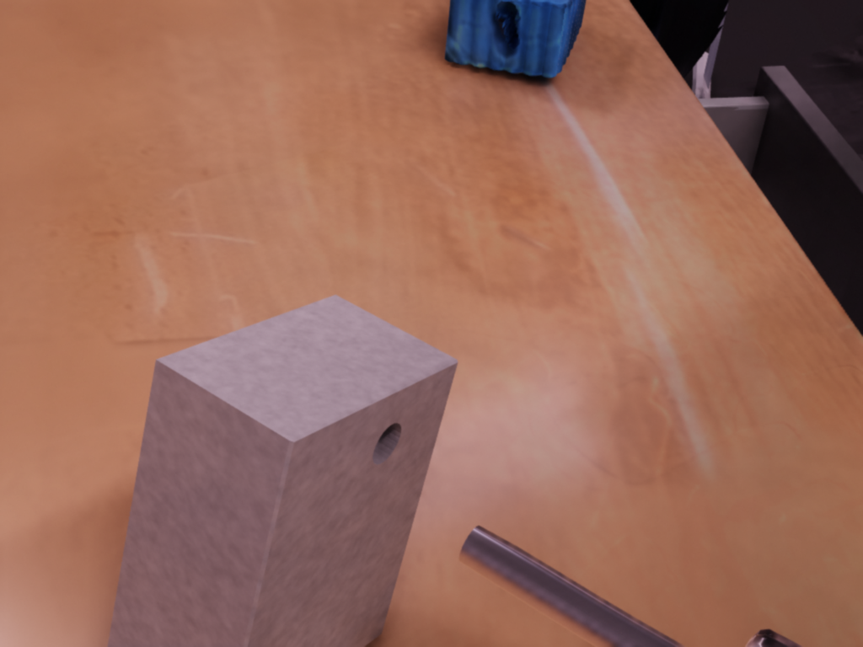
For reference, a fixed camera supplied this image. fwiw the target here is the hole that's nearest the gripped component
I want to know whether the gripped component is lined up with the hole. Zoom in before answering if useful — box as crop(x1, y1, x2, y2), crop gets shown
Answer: crop(180, 177, 650, 647)
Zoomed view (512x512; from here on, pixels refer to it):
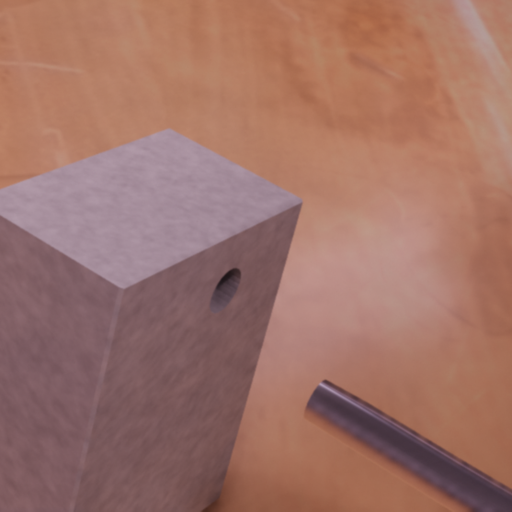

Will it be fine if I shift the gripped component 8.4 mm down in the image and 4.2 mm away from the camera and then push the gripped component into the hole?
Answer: Not yet. That move goes the wrong way. Swing the gripped component's rear end 5.2° toward the camera, pivoting on its leading end. Shift the gripped component 8.4 mm up in the image and 4.2 mm away from the camera. Then push it straight in.

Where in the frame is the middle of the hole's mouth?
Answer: (225, 290)

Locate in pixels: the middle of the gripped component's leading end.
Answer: (315, 399)

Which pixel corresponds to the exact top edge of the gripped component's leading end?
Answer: (326, 379)

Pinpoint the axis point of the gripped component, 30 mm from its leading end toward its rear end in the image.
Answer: (469, 487)

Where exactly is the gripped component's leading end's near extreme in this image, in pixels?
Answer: (310, 396)

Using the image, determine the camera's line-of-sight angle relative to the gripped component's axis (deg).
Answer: 76.0°

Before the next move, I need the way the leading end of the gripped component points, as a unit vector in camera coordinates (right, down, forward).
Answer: [-0.84, -0.43, 0.34]

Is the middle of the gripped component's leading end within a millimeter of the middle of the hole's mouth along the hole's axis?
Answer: No

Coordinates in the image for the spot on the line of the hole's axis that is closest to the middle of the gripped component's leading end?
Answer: (346, 361)

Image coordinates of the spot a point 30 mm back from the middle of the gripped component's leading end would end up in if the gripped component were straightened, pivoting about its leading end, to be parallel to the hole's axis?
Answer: (464, 489)

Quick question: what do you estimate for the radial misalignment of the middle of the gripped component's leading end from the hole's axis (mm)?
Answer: 9.4 mm
